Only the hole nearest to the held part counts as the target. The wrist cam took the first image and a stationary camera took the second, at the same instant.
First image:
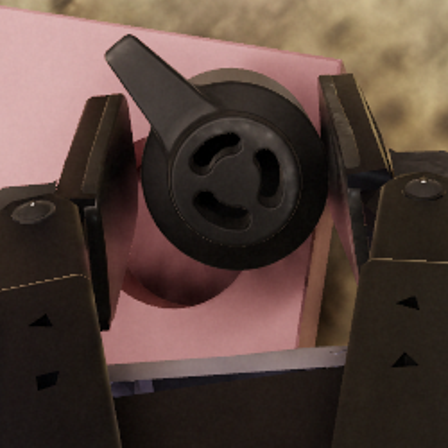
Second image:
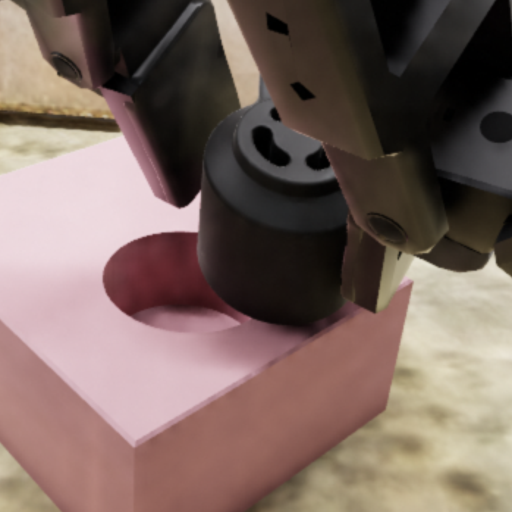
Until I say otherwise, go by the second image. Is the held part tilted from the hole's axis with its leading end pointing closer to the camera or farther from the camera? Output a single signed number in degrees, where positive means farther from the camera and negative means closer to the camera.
18

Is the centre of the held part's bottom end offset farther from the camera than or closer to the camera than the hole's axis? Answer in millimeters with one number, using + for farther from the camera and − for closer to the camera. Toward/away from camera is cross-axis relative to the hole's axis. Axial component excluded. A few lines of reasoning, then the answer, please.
The second image: leading end at [278, 255], hole at [187, 277]
The first image: leading end at [232, 150], hole at [172, 217]
Let g be the gap along the axis, d the offset away from the second image's camera, and s the offset to the right in the second image
s ≈ 16.7 mm
In the second image it looks 4.9 mm out along the axis: 0.81 g + 0.58 d - 0.04 s = 4.9
In the first image it looks -13.9 mm across the axis (down is positive): -0.7 d - 0.71 s = -13.9
Solving: g = 4.8 mm, d = 2.9 mm
=> 2.9

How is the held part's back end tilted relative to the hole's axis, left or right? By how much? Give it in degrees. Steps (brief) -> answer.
Leading end at [278, 255]
30 mm back along its center line: [300, 142]
If it were straight, that would be at [295, 109]
The difference has a component of 5.2 px right
At about 6.03 px/mm, that's 5.2 / 6.03 = 0.9 mm
Its back end leans asin(0.9 / 30) = 2° that way, so its leading end points left
=> 2° right
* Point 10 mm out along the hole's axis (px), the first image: [159, 214]
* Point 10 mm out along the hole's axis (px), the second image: [190, 233]
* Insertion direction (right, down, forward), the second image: [-0.06, 0.85, 0.52]
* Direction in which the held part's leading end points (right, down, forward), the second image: [-0.07, 0.65, 0.76]
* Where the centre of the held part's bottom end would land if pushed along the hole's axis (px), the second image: [276, 276]
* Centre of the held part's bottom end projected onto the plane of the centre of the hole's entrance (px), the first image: [236, 152]

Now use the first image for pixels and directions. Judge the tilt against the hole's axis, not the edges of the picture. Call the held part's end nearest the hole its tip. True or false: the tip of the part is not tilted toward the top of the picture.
False

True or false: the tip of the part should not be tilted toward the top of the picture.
True
